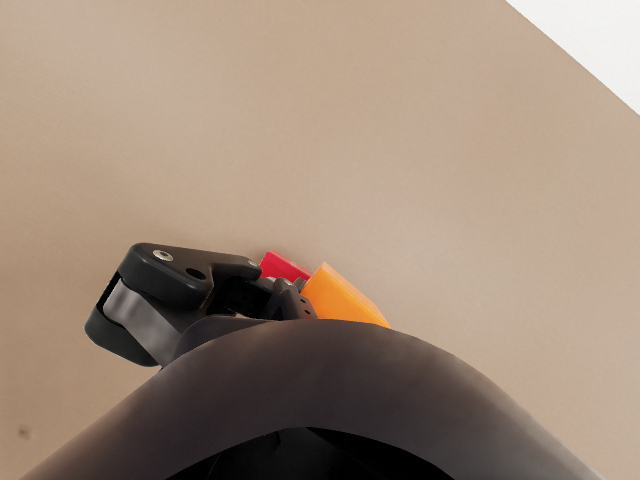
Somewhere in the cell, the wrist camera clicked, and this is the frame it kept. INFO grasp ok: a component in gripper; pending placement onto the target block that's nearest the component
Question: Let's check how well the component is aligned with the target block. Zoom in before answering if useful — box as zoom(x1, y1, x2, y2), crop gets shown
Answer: zoom(200, 190, 470, 460)
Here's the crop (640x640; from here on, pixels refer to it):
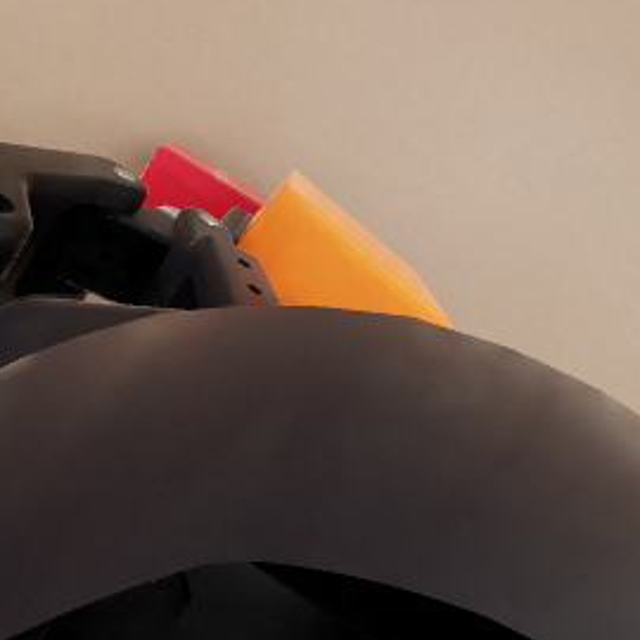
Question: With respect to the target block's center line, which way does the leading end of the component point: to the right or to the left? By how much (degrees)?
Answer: right, 9 degrees
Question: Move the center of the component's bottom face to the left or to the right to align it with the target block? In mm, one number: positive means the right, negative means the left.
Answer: -36.6
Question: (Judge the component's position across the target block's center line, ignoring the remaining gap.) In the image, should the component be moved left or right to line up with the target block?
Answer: Left
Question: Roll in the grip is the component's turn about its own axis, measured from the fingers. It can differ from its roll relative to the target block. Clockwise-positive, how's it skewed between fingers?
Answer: +8°
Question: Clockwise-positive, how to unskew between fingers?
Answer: -8°
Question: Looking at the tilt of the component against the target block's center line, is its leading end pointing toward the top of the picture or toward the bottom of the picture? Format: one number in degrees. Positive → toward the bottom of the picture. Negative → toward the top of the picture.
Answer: 0
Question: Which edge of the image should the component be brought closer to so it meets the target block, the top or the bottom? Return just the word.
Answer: top
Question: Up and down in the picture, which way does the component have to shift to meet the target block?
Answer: Up
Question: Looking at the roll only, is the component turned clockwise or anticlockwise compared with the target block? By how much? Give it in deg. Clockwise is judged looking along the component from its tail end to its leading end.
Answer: clockwise, 8 degrees
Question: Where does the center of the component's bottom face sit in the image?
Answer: (303, 280)
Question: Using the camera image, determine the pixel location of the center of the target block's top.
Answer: (185, 248)
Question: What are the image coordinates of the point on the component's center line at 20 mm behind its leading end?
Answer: (302, 299)
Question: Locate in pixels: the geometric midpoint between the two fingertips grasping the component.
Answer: (306, 291)
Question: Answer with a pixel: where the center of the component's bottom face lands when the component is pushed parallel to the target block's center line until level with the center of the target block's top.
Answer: (300, 273)
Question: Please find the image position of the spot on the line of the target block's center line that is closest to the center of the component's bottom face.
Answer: (184, 254)
